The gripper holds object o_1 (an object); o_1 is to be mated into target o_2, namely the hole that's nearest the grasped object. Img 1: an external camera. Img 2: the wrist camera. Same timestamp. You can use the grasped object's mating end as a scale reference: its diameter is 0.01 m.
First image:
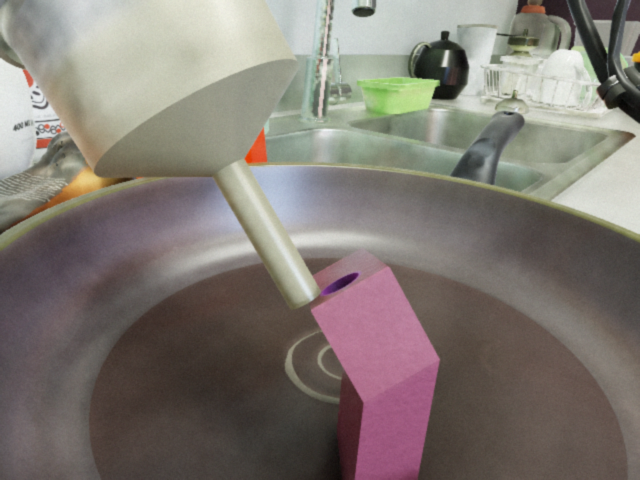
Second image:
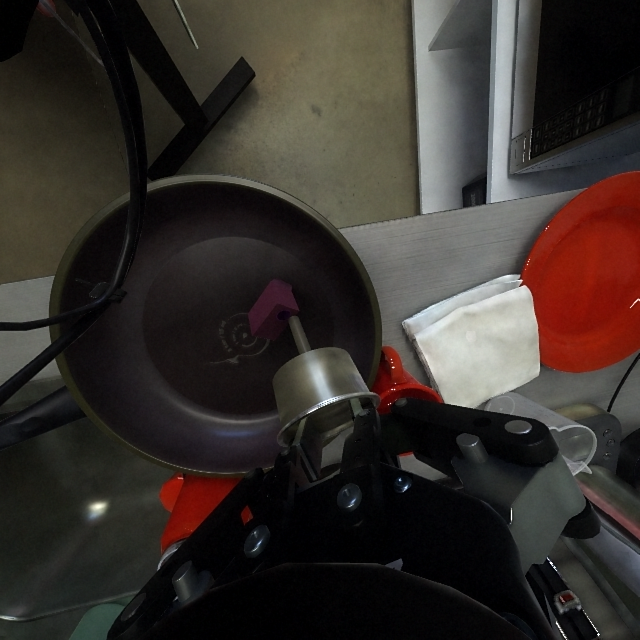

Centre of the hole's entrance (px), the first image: (340, 283)
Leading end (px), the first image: (305, 299)
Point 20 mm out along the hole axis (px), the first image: (305, 221)
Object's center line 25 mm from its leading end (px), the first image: (260, 223)
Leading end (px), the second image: (293, 319)
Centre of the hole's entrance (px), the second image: (283, 315)
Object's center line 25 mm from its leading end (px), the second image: (301, 340)
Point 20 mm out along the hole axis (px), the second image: (289, 332)
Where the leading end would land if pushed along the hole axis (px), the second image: (293, 319)
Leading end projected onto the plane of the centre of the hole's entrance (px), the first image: (306, 301)
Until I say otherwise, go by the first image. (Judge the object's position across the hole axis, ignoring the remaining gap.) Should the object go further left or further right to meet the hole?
right
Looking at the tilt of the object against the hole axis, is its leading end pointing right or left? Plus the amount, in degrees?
0 deg
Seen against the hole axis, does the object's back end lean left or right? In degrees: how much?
0 deg
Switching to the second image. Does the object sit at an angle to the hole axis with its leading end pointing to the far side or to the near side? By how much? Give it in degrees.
1 deg to the near side
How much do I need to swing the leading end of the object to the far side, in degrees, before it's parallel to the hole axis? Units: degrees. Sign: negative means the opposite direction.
+1
